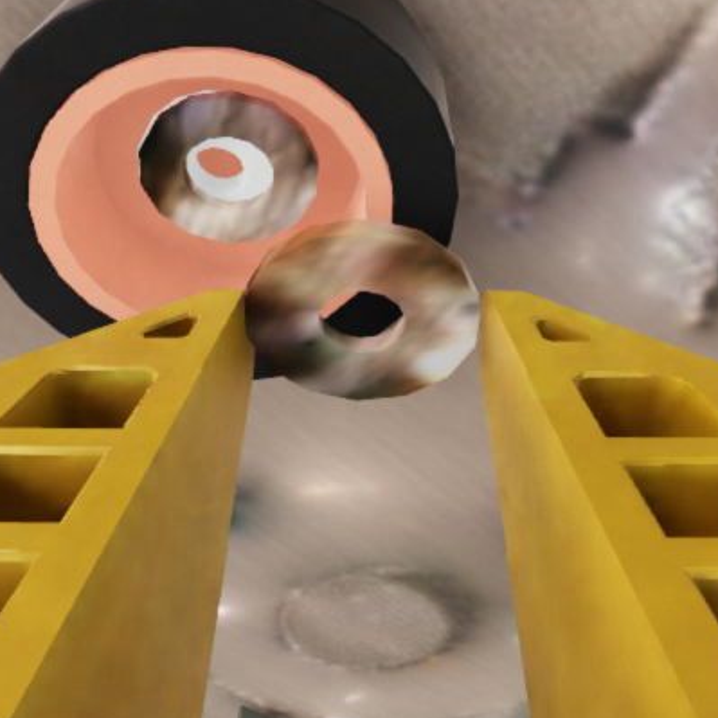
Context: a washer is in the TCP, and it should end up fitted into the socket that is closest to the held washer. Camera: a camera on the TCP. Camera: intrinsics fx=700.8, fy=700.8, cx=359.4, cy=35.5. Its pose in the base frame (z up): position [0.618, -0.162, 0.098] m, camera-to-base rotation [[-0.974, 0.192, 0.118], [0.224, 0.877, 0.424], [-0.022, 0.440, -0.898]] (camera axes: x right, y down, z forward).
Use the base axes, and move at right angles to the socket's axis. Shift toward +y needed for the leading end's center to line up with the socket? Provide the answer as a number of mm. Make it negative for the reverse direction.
-10
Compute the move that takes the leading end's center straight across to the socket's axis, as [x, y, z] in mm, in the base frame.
[19.6, -10.4, 0.0]
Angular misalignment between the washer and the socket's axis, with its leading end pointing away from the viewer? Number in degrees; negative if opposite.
-0.2
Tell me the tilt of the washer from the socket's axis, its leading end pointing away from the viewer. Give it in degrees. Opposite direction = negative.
-0.2
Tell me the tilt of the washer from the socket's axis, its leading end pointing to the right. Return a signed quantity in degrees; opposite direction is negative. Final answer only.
-0.6
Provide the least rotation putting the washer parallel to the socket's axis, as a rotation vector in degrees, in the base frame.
[0, 1, 0]
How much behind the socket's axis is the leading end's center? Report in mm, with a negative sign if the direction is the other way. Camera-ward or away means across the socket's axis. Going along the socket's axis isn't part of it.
2
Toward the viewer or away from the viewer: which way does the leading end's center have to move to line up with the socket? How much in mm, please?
Toward, 2 mm
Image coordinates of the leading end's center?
[361, 308]
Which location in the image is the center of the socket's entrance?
[210, 215]
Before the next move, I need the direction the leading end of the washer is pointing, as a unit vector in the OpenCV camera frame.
[0.01, -0.44, 0.90]
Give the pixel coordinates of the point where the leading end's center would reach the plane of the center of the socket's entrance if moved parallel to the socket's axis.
[363, 249]
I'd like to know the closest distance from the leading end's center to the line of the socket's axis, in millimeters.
22 mm
